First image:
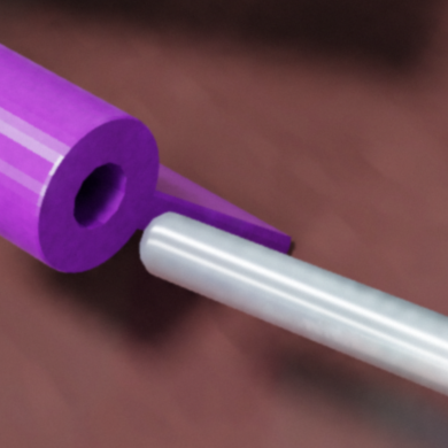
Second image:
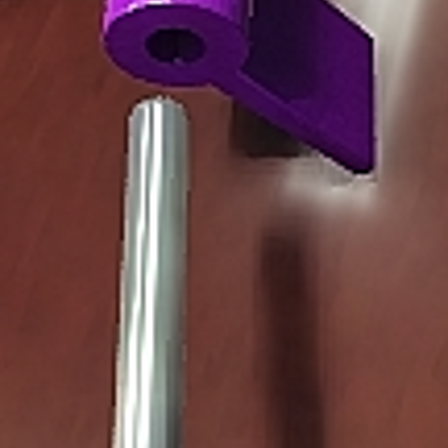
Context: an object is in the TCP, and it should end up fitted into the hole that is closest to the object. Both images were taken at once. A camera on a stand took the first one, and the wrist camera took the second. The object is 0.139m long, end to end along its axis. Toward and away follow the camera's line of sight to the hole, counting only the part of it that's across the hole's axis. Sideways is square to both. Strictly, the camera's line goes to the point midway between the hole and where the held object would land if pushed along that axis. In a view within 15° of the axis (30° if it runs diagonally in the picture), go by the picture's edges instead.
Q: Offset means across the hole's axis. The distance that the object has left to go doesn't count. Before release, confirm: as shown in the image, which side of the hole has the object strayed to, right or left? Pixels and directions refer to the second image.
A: Left
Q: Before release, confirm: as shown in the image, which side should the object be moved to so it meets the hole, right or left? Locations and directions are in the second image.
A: Right
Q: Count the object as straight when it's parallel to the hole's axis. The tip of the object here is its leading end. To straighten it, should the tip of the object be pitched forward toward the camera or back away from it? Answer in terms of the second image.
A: The tip should be pitched forward toward the camera.
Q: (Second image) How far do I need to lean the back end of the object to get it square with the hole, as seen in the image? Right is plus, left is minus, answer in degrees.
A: -2.8°
